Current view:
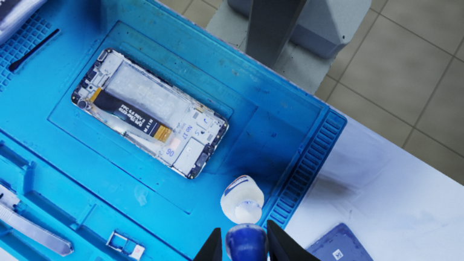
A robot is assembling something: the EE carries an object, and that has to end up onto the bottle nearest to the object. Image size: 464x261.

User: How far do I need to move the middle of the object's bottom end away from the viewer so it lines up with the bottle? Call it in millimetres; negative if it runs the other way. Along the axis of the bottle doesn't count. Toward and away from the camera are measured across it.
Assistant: -4.8

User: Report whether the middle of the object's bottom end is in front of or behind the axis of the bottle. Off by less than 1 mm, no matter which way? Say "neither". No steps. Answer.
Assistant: behind

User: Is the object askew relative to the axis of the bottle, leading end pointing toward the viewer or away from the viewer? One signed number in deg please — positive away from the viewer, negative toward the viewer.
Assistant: -20
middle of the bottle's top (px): [248, 212]
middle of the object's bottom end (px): [245, 239]
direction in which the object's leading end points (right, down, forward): [-0.06, -0.25, 0.97]
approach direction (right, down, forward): [0.00, 0.09, 1.00]
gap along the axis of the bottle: 25.1 mm
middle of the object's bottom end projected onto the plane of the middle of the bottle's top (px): [243, 221]
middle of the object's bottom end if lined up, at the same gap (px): [252, 228]
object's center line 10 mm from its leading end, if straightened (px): [247, 249]
